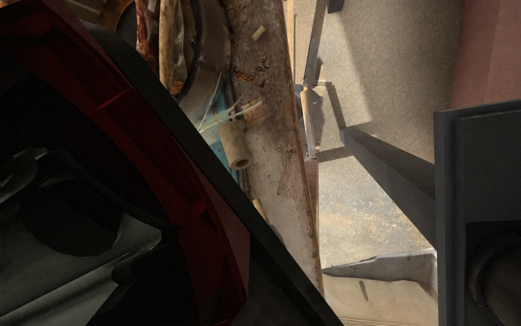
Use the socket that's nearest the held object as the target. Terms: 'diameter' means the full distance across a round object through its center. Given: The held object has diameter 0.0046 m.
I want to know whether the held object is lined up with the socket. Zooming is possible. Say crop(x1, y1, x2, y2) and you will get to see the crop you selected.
crop(220, 130, 320, 230)
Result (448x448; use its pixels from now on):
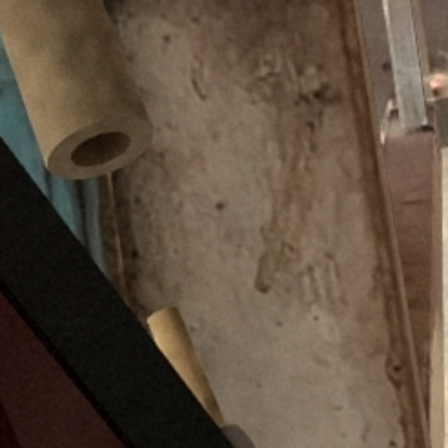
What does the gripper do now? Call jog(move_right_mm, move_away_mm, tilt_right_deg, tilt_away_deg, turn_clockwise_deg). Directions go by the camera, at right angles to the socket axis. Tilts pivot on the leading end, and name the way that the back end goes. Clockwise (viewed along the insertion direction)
jog(0.0, 0.0, -2, 0, 0)
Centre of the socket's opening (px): (100, 149)
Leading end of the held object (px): (162, 314)
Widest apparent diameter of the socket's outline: 63 px
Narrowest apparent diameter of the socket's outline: 29 px
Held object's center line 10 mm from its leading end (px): (190, 380)
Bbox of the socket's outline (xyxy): [70, 131, 130, 166]
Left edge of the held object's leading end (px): (147, 320)
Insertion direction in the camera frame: [-0.35, -0.83, 0.43]
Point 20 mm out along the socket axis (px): (144, 267)
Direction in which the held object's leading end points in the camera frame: [-0.37, -0.82, 0.43]
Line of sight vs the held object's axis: 73 degrees
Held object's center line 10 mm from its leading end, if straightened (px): (188, 381)
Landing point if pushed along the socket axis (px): (101, 149)
